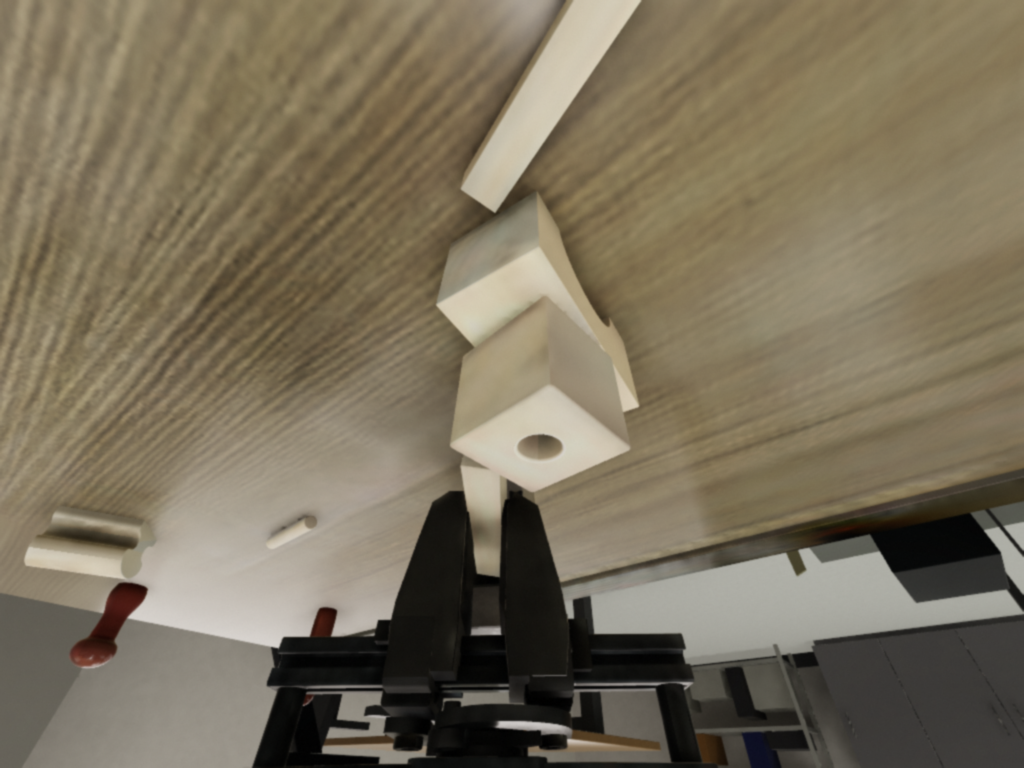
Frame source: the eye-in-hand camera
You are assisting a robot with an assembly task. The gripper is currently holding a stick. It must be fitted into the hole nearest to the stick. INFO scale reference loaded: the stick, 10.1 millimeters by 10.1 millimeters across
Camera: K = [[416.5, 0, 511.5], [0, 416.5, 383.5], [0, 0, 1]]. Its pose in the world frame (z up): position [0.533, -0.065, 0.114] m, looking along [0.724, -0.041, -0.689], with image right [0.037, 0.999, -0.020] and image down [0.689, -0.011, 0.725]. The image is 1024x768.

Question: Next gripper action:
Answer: Swing the stick's back end 13° left, pivoting on its leading end. Roll it 7° counterclockwise, as seen from its back end. Move the stick 2.7 mm left. Then push it straight in.

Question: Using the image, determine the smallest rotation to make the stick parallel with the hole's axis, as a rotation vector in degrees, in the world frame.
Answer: [0, 2, 13]

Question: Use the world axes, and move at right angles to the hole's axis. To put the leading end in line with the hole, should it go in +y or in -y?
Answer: -y

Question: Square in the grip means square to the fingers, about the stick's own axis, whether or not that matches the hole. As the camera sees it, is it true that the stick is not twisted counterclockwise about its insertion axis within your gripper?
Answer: Yes

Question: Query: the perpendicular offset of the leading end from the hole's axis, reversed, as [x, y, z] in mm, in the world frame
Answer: [0.5, -2.7, 0.5]
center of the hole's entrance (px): (488, 567)
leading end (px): (492, 562)
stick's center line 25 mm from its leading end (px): (490, 531)
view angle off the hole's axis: 26°
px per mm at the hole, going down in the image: 2.7
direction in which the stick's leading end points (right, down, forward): [0.00, 0.71, 0.70]
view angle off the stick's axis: 22°
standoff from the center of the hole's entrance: 3.8 mm
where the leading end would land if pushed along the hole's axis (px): (495, 566)
